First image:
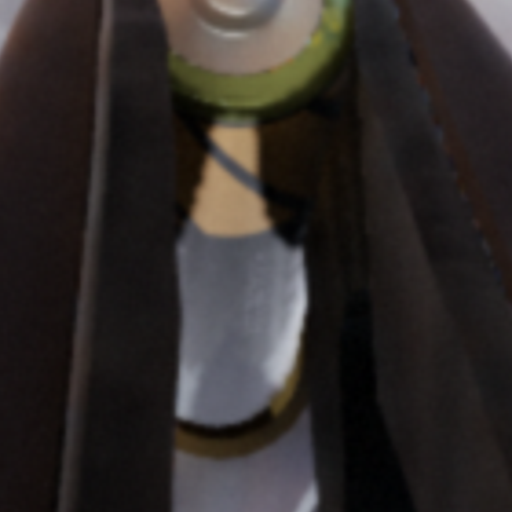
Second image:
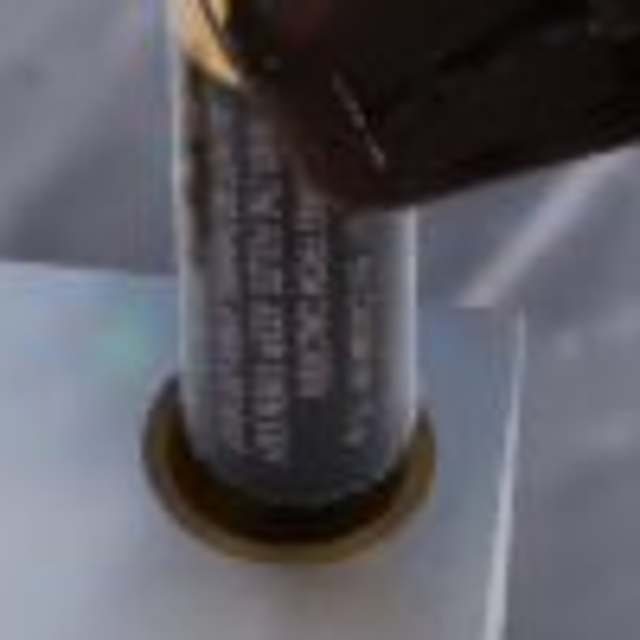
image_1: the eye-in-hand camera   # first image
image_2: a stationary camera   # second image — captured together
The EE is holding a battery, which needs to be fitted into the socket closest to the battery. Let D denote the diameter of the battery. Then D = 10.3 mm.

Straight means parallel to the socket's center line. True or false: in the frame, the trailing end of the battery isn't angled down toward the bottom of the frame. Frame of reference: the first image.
True

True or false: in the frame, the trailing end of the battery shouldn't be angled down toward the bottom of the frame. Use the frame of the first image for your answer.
False

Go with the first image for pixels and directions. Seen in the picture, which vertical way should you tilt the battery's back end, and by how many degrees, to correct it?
Down, 4°
